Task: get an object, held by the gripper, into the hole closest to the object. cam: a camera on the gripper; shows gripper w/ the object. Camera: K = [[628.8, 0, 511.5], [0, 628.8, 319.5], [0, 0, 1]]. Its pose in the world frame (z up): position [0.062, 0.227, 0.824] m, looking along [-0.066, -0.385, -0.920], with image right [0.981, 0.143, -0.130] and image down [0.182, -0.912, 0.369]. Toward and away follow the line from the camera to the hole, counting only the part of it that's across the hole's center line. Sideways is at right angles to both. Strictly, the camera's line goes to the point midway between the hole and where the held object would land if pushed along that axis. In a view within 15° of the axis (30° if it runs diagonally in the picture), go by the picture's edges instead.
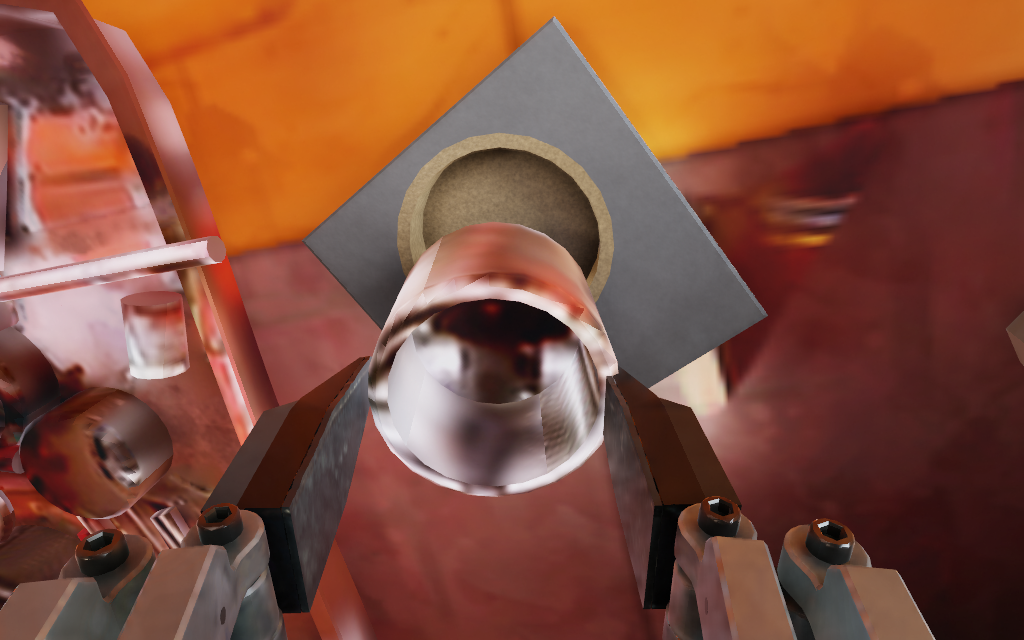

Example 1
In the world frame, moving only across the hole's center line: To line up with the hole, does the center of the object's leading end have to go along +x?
No
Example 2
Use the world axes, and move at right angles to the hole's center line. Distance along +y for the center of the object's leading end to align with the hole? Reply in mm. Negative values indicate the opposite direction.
16.4
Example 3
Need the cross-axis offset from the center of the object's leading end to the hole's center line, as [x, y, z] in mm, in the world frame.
[-2.3, 16.4, 0.0]
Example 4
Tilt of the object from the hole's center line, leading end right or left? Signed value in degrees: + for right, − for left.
-8
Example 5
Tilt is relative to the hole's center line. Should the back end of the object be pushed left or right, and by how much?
Left, 8°
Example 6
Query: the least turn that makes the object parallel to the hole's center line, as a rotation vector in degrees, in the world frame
[1, -8, 0]
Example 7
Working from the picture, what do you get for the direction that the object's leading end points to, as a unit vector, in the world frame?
[-0.15, -0.02, -0.99]
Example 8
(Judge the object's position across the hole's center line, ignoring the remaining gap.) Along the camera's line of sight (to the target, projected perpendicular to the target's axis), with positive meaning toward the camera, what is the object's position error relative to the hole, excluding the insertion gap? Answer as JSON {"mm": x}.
{"mm": -15.2}
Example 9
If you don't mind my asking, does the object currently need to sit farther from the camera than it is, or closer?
closer
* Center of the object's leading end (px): [496, 316]
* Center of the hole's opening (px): [503, 246]
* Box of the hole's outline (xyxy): [409, 147, 600, 334]
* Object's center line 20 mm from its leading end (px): [496, 346]
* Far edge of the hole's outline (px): [466, 325]
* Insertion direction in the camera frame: [0.13, -0.37, 0.92]
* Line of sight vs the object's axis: 22 deg
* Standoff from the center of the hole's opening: 12.3 mm
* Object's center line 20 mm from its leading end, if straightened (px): [484, 346]
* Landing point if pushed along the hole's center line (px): [503, 301]
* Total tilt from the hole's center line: 9 deg
